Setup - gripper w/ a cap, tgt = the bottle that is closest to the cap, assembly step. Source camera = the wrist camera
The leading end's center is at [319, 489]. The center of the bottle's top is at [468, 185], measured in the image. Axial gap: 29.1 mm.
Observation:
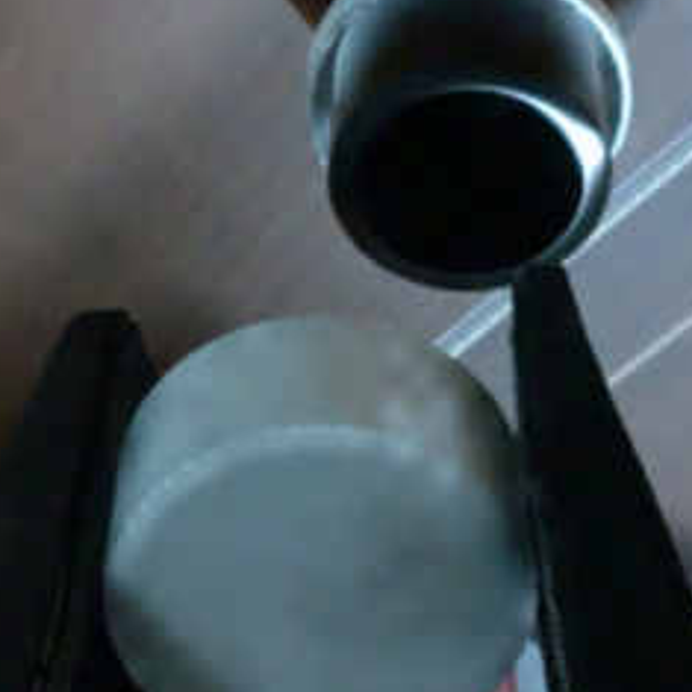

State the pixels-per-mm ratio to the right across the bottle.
11.6
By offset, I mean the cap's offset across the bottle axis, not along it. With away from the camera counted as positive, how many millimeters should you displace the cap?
-7.7 mm
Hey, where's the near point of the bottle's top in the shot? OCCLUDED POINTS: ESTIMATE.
[475, 62]
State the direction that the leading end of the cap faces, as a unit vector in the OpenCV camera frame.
[0.01, -0.43, 0.90]
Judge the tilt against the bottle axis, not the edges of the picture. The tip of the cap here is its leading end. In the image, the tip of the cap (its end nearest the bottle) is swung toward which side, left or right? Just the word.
left
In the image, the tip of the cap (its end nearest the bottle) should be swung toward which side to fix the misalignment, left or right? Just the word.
right
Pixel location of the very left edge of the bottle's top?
[324, 182]
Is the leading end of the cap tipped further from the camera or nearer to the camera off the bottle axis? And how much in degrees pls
Further, 10°
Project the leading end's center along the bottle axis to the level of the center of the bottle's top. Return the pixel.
[337, 252]
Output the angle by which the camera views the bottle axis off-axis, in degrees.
36°
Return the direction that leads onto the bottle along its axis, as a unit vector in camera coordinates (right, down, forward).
[0.06, -0.58, 0.81]
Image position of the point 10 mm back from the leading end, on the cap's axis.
[319, 573]
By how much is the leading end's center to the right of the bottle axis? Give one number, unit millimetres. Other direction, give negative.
-11.4
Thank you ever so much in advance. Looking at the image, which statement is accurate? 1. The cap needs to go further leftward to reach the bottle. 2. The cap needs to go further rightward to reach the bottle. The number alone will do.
2
